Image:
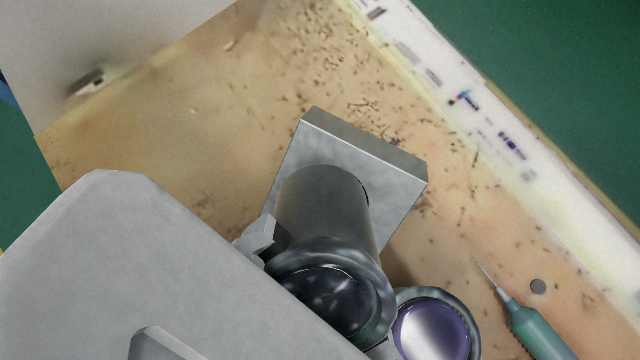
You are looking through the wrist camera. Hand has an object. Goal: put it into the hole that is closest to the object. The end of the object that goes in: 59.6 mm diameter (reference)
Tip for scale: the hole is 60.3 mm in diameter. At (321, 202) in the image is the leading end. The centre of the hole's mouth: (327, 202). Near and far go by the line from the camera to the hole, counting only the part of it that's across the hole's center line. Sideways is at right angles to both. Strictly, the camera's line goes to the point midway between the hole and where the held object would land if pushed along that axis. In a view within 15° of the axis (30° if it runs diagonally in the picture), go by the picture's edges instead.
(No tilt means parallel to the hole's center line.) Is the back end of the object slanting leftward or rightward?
It slants rightward.
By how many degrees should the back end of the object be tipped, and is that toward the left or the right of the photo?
12°, toward the left.
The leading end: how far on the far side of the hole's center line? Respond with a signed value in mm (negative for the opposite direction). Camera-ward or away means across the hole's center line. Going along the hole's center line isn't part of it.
-9
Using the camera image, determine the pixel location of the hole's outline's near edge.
(342, 168)
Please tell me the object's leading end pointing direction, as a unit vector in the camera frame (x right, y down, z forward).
[0.01, -0.45, 0.90]
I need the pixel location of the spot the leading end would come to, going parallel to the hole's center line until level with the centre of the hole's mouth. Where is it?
(326, 190)
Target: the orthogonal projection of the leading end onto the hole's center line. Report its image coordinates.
(322, 214)
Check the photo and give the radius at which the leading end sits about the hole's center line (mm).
10 mm
